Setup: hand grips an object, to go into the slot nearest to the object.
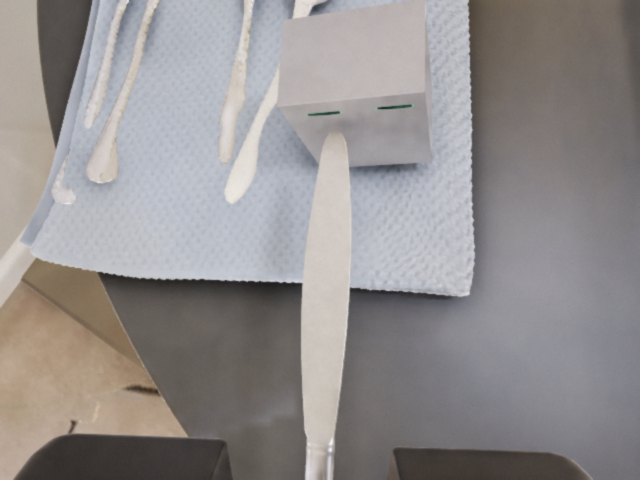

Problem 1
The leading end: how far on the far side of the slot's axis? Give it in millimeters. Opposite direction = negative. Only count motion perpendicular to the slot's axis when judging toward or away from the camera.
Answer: 5.3
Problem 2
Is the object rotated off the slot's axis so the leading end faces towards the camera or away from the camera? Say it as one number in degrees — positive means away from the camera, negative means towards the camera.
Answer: 1
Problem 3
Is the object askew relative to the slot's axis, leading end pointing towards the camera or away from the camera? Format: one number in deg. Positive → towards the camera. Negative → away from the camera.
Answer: -1
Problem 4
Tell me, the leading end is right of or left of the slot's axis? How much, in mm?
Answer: Right, 4.8 mm
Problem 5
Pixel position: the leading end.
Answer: [335, 130]
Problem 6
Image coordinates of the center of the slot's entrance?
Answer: [323, 113]
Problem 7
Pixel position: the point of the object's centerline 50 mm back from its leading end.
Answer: [329, 253]
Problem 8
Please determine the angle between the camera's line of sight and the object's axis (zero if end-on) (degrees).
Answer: 62°
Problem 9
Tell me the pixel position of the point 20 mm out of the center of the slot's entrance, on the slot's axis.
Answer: [321, 162]
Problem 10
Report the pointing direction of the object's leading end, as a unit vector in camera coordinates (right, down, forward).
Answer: [0.05, -0.97, 0.25]
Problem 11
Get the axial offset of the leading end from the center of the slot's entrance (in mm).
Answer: 4.3 mm
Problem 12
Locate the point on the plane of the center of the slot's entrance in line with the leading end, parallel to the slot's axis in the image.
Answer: [335, 121]
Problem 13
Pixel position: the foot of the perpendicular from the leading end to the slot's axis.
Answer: [323, 124]
